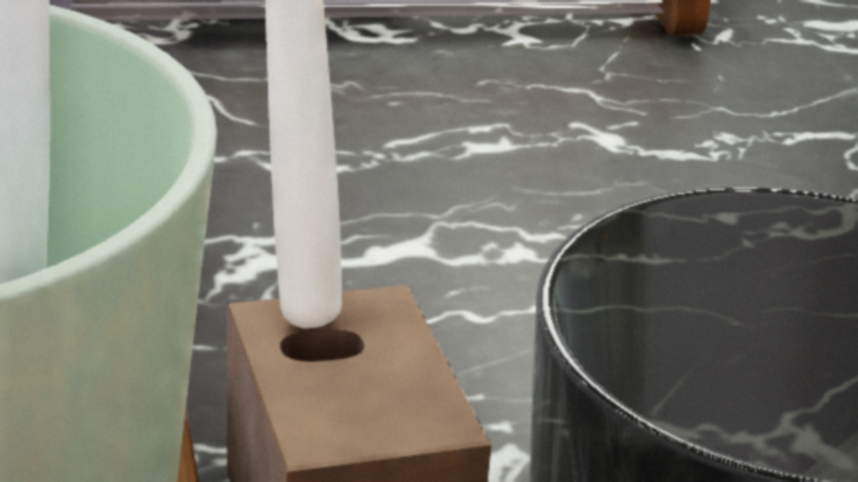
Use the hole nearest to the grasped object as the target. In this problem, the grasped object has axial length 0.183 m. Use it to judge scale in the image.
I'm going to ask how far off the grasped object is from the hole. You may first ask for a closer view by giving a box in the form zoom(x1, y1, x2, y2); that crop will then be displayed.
zoom(150, 110, 490, 450)
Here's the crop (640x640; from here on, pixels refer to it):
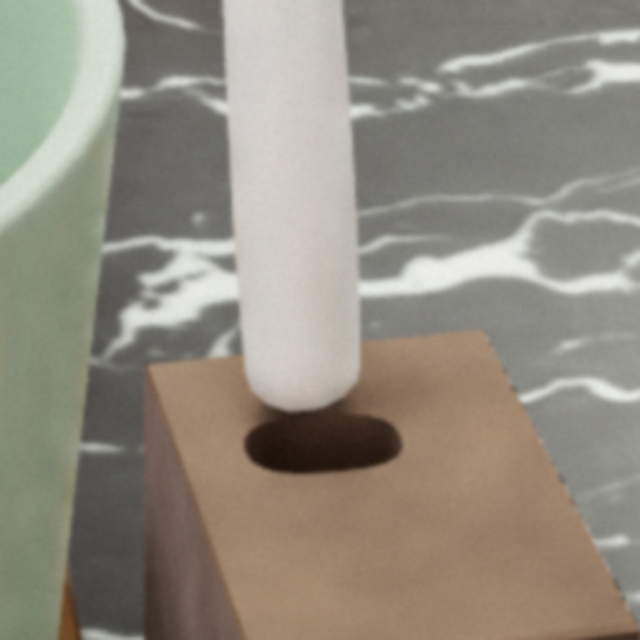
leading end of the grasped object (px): [305, 409]
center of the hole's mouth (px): [323, 443]
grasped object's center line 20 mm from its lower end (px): [295, 243]
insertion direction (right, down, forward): [-0.06, 0.86, 0.50]
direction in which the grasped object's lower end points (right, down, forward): [0.03, 0.94, 0.33]
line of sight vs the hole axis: 56°
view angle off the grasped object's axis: 68°
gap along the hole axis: 0.3 mm
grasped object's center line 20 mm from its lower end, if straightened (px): [310, 258]
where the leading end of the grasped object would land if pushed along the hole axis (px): [305, 411]
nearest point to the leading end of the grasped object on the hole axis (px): [323, 441]
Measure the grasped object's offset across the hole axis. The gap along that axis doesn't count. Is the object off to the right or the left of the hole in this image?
The left
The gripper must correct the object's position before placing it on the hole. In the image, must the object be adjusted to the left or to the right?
To the right
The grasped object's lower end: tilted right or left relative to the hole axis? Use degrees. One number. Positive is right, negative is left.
5
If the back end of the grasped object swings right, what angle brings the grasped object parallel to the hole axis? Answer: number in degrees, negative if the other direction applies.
5
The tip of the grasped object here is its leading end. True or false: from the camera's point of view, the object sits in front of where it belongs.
False
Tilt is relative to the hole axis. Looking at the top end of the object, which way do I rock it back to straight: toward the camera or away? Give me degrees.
Toward the camera, 11°
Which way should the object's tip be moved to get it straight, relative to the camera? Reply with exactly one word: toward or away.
away
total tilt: 12°
